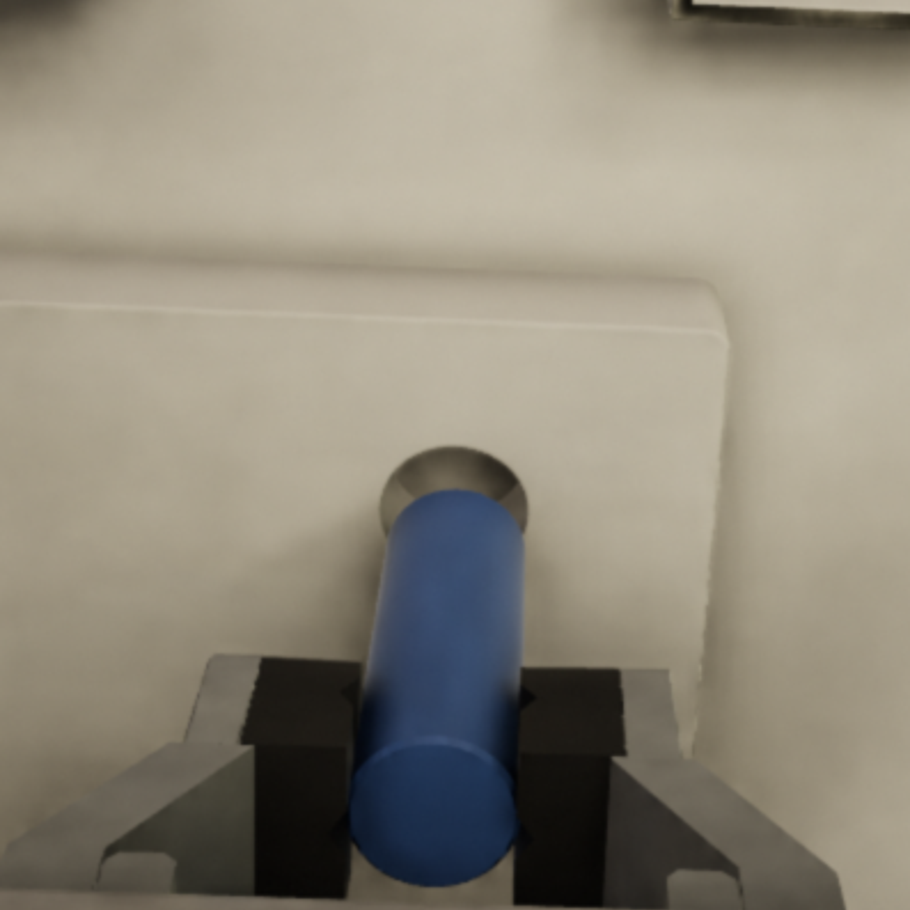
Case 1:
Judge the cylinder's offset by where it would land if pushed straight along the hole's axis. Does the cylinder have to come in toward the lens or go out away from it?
in

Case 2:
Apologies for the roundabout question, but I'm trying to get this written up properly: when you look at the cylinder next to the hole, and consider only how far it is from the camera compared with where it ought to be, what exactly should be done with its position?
Move it closer to the camera

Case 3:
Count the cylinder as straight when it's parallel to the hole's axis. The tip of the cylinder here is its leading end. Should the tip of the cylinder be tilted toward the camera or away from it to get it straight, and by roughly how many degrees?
Toward the camera, 4.9°

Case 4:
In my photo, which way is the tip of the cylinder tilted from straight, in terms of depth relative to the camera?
Away from the camera
